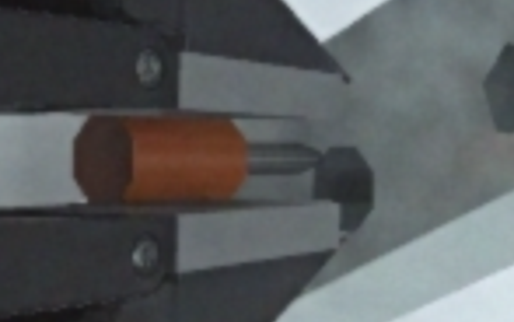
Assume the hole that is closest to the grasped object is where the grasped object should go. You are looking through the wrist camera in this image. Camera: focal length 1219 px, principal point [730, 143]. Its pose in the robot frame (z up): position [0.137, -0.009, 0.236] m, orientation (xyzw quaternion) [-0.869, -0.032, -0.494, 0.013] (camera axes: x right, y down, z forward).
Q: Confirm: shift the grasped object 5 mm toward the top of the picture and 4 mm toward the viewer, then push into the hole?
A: No. That move goes the wrong way. Tilt the grasped object's tail end 3° away from the viewer, pivoting on its leading end. Shift the grasped object 5 mm toward the bottom of the picture and 4 mm toward the viewer. Then push it straight in.

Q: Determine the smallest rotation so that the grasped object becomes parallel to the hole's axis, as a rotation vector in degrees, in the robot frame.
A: [0, -3, 0]

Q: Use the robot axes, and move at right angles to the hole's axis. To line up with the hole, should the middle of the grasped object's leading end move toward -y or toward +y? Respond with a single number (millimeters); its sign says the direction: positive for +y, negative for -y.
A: -5

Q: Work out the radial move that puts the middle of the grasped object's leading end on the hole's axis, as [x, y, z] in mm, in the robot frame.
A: [0.3, -4.7, 4.1]
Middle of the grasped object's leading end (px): [321, 158]
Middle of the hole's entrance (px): [342, 189]
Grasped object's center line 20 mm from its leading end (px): [212, 158]
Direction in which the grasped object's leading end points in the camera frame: [0.46, 0.01, 0.89]

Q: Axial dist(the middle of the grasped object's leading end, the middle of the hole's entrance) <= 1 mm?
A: Yes
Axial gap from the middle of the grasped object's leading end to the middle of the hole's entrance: 1 mm
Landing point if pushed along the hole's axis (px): [324, 158]
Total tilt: 3°
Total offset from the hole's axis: 6 mm
